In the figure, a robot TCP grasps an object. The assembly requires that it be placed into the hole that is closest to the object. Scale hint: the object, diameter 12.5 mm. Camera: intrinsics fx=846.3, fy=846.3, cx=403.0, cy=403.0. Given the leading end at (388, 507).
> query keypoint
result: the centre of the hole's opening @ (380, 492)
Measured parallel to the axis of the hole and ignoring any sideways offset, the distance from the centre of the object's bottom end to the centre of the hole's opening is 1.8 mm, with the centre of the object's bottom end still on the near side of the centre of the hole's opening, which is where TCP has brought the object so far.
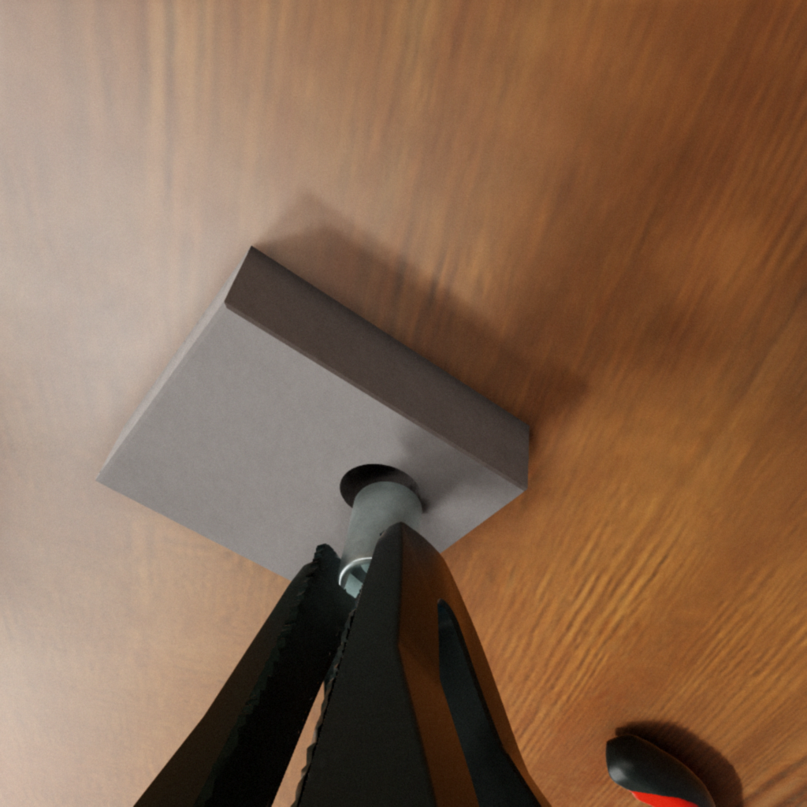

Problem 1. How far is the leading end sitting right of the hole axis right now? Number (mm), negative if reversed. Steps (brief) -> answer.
Leading end at (388, 507), hole at (380, 492)
Gap along the axis ≈ 1.8 mm
Pushed straight in, it lands at (389, 500)
Its miss has a component of 10.5 px right
Scale that way ≈ 5.52 px/mm
Offset = 10.5 / 5.52 = 1.9 mm
Answer: 1.9

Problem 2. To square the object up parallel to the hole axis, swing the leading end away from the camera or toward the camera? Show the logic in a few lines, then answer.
If it were straight, the object would be seen about 50° from end-on
It's seen about 39° from end-on
Its rear end leans 50 - 39 = 11° toward the camera, so its leading end points away from the camera
Answer: Toward

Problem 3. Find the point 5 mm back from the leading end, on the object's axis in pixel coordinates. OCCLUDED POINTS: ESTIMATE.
(385, 525)

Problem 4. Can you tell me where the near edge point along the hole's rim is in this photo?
(385, 464)

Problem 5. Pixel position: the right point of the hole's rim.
(420, 500)

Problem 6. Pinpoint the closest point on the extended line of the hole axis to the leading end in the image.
(378, 499)

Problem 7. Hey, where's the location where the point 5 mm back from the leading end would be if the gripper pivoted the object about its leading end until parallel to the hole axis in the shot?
(383, 529)
